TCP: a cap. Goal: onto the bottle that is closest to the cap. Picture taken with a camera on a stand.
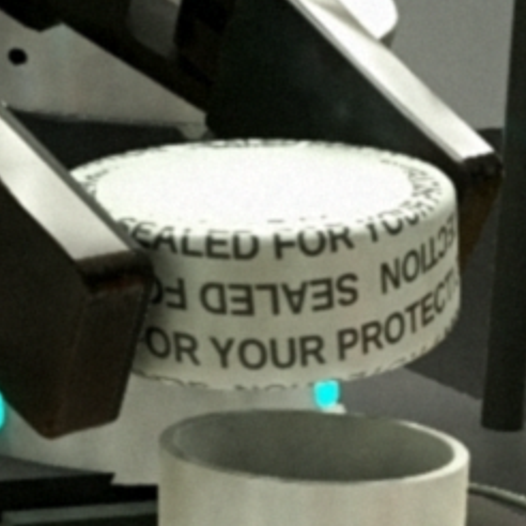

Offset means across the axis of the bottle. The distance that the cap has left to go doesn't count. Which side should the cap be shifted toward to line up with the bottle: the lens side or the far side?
the lens side
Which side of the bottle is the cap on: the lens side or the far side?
the far side
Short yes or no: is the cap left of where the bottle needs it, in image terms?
Yes
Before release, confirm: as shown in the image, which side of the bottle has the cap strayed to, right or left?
Left
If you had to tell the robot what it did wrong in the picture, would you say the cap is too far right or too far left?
I'd say it's too far left.
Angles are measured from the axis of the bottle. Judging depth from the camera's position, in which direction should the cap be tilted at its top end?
Away from the camera's position
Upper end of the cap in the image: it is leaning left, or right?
left
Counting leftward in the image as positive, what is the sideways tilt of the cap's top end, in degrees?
6°
